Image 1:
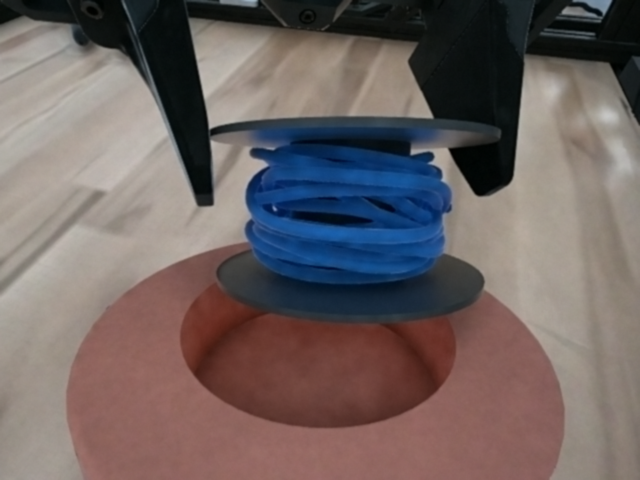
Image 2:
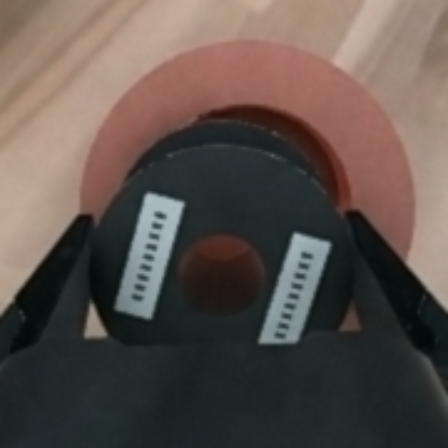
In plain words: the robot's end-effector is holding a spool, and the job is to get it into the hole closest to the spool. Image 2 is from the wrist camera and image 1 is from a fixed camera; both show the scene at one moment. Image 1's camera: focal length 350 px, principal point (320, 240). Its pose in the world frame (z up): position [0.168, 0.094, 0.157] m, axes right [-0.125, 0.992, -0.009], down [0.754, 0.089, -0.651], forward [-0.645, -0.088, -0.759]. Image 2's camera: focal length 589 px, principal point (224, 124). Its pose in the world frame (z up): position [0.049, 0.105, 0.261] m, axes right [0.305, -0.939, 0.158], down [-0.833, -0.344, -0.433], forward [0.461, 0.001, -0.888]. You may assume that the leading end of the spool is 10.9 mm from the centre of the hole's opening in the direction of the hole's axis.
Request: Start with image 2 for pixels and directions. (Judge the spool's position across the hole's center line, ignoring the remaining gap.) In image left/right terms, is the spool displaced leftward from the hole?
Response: Yes

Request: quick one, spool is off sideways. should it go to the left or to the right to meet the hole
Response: to the right

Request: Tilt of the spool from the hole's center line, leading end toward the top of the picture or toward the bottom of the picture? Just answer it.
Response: Up

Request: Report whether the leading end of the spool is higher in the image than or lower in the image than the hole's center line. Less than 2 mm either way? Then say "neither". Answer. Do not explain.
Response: Lower

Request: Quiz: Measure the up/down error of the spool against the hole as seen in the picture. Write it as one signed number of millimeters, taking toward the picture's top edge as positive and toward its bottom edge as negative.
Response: -4.5 mm

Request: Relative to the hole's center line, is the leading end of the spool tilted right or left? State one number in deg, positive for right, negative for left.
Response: 0
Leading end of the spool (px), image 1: (346, 269)
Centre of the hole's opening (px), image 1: (319, 314)
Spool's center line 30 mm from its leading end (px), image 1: (349, 161)
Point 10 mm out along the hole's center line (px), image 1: (321, 282)
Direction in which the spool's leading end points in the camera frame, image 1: [-0.01, 0.98, 0.20]
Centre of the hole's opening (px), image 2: (247, 208)
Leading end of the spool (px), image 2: (222, 226)
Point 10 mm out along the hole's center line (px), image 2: (248, 212)
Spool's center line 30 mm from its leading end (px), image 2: (221, 266)
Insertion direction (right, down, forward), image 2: [0.00, 0.00, 1.00]
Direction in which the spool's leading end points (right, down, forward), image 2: [0.01, -0.19, 0.98]
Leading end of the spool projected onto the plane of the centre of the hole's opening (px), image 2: (222, 221)
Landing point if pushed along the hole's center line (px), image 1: (343, 302)
